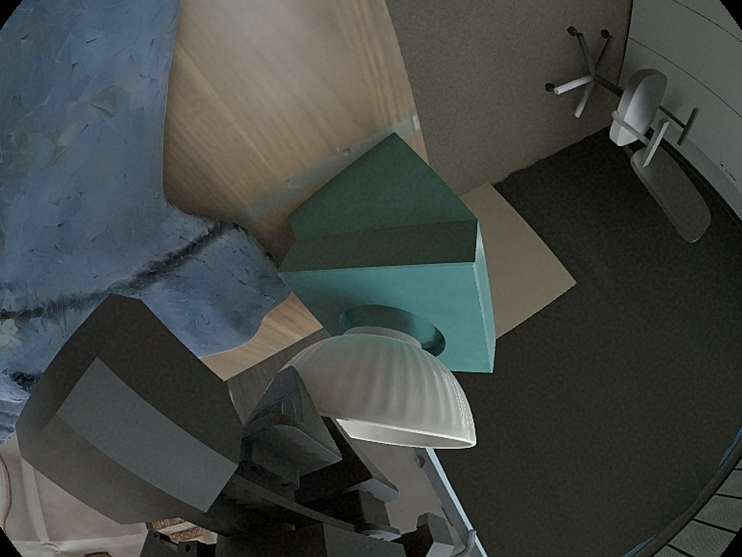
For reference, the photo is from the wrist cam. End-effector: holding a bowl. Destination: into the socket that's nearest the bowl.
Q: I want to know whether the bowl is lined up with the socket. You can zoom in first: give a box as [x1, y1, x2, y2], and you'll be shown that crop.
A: [280, 210, 530, 460]
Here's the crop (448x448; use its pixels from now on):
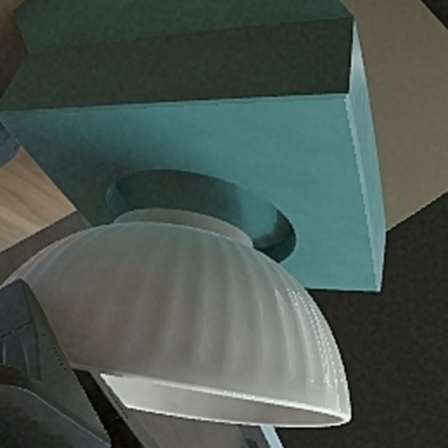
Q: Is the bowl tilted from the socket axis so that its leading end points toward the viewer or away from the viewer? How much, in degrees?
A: Toward, 3 degrees
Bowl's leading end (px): (182, 239)
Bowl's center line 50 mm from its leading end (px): (159, 362)
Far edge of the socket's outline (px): (187, 262)
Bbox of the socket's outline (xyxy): [106, 169, 295, 270]
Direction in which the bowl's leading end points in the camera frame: [0.18, -0.82, 0.54]
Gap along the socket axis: 8.2 mm
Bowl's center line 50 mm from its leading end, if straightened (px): (145, 357)
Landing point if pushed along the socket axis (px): (187, 221)
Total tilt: 7 degrees
